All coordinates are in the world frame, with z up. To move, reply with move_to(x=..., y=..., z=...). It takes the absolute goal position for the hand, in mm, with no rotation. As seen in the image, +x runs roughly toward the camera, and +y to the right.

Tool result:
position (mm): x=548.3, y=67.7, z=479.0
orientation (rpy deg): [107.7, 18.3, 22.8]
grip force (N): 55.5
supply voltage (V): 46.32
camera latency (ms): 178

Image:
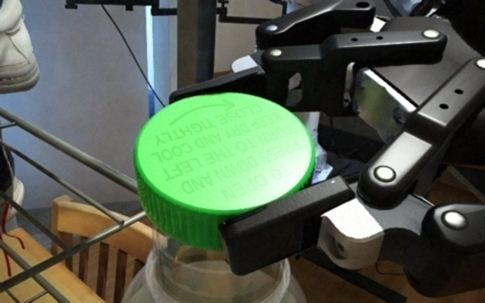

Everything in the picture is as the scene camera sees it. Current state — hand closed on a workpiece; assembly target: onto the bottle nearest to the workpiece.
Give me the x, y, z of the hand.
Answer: x=548.3, y=67.7, z=479.0

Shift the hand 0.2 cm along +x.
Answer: move_to(x=550.3, y=67.7, z=479.0)
